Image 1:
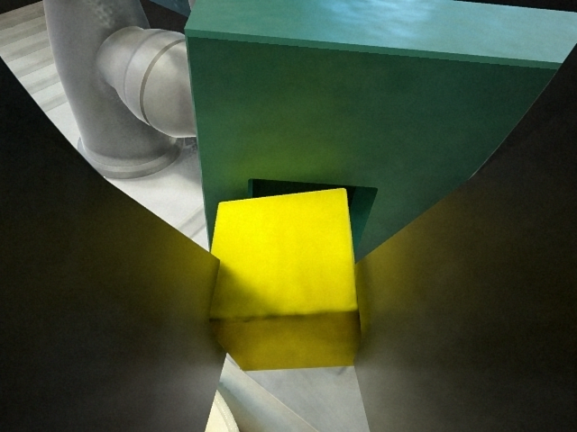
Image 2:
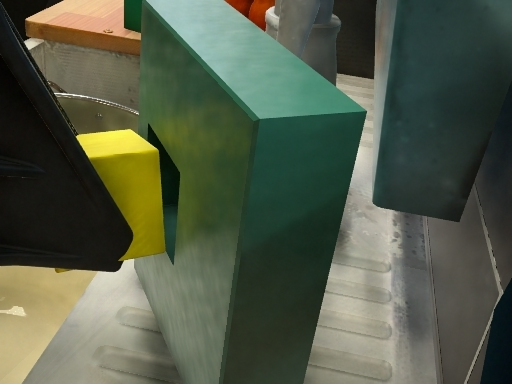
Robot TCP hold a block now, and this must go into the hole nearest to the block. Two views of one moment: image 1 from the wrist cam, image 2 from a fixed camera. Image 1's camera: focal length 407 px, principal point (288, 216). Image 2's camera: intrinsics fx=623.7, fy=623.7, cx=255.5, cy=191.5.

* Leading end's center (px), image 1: (292, 232)
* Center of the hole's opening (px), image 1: (306, 224)
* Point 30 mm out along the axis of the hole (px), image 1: (307, 336)
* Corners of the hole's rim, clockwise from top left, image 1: (248, 178), (378, 187), (352, 261), (247, 254)
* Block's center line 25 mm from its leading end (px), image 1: (291, 326)
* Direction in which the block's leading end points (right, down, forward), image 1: [0.01, -0.78, 0.63]
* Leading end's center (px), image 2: (148, 188)
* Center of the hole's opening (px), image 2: (160, 192)
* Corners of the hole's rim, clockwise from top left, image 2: (148, 122), (180, 173), (173, 266), (144, 208)
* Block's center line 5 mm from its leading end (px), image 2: (130, 190)
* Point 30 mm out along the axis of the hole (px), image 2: (50, 205)
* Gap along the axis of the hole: 3 mm
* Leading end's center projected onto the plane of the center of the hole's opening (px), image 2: (157, 187)
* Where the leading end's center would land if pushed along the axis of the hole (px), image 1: (292, 224)
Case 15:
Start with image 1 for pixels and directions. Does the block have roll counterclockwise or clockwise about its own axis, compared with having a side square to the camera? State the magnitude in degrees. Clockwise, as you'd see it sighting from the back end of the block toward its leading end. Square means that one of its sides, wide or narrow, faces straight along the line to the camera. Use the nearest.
Counterclockwise, 10.7°
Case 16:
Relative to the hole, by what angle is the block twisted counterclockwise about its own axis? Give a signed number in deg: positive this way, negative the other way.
15.4
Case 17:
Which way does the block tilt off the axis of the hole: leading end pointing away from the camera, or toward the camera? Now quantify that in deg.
Toward, 1.8°
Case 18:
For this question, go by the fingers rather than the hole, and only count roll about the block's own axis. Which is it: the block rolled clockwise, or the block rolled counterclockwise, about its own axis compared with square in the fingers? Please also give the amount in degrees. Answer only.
Counterclockwise, 10.4°
